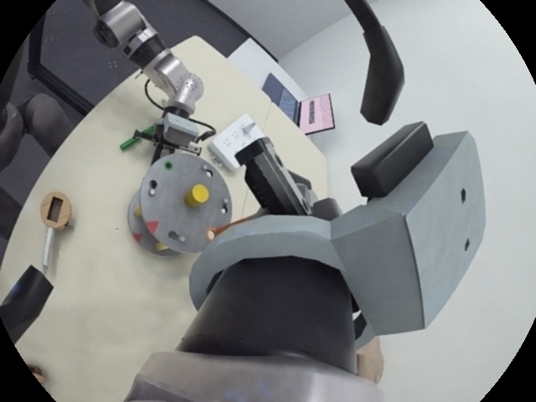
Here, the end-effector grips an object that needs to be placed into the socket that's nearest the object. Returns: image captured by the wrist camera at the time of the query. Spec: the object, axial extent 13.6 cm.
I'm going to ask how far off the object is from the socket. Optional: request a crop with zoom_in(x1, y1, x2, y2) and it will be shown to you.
zoom_in(170, 180, 270, 280)
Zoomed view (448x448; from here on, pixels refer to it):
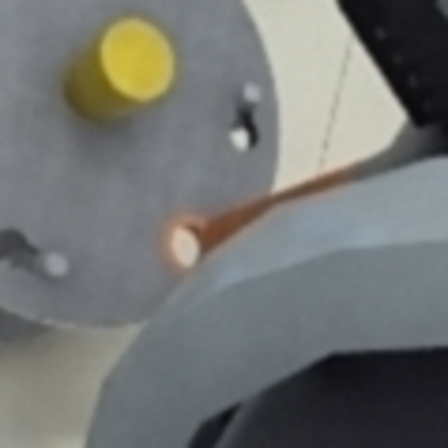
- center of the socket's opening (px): (190, 245)
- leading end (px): (214, 240)
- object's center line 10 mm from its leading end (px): (233, 233)
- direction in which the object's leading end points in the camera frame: [-0.71, 0.30, 0.64]
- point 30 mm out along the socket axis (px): (247, 228)
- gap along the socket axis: 20 mm
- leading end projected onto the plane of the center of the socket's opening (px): (178, 250)
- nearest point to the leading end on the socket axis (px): (226, 234)
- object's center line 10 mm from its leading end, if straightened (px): (234, 234)

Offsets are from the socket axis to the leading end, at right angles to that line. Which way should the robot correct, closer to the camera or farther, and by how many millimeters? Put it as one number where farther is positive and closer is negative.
+4 mm

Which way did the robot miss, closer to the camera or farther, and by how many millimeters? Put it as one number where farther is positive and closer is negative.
-4 mm
